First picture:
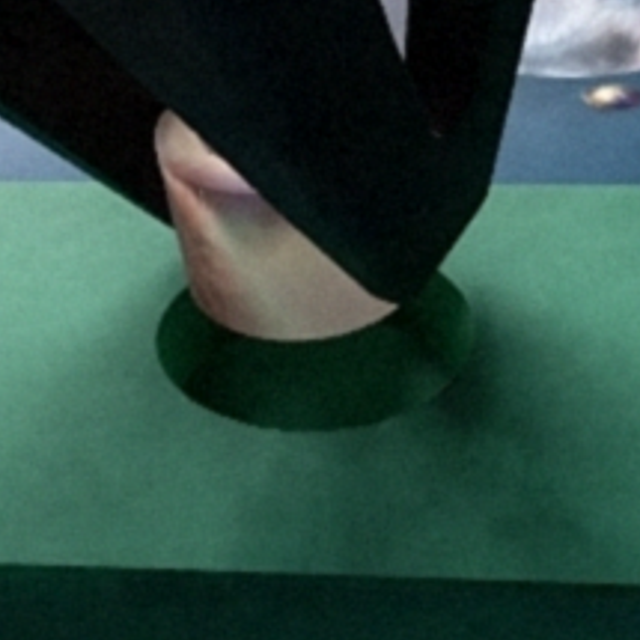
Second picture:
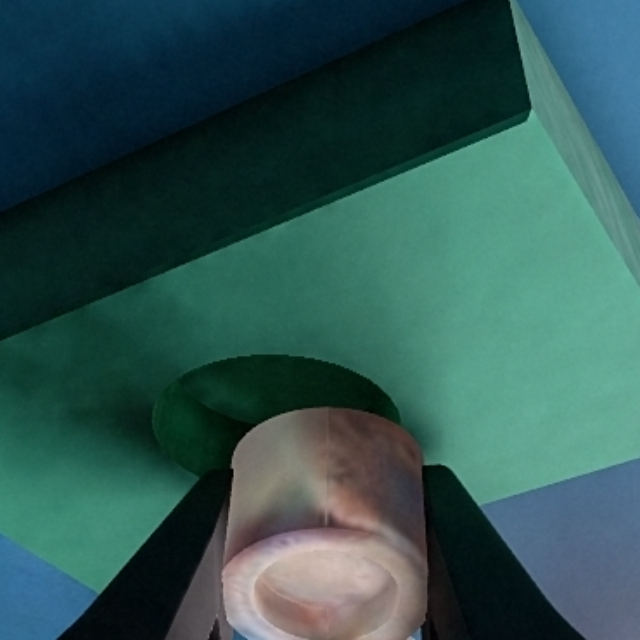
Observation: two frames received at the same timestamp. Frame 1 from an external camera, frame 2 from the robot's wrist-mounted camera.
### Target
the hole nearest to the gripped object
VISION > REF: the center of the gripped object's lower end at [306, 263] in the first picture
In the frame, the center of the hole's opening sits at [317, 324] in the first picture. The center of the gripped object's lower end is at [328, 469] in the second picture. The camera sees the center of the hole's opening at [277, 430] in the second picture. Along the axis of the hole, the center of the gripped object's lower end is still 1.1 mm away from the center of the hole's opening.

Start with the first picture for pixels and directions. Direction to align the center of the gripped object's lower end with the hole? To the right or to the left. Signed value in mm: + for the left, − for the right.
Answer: -0.6
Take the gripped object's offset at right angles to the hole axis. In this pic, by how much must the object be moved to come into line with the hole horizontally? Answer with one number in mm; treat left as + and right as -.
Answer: -0.6 mm
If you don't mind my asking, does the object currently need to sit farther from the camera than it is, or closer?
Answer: closer
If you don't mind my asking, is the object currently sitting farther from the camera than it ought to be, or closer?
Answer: farther
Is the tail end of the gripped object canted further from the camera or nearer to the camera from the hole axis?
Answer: Nearer
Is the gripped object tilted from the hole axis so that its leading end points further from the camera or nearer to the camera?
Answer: Further
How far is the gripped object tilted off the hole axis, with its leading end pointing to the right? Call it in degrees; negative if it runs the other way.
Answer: +3.6
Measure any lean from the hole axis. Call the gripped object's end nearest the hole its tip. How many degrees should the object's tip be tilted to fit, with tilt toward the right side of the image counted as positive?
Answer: -3.6°
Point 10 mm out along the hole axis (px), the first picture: [310, 221]
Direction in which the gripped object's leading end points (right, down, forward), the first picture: [0.08, 0.72, 0.69]
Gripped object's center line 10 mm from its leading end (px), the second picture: [325, 552]
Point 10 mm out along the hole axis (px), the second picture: [269, 518]
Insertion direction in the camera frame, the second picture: [-0.02, -0.61, 0.79]
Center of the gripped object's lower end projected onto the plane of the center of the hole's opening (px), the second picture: [329, 460]
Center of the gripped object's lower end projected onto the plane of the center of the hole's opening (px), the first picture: [306, 273]
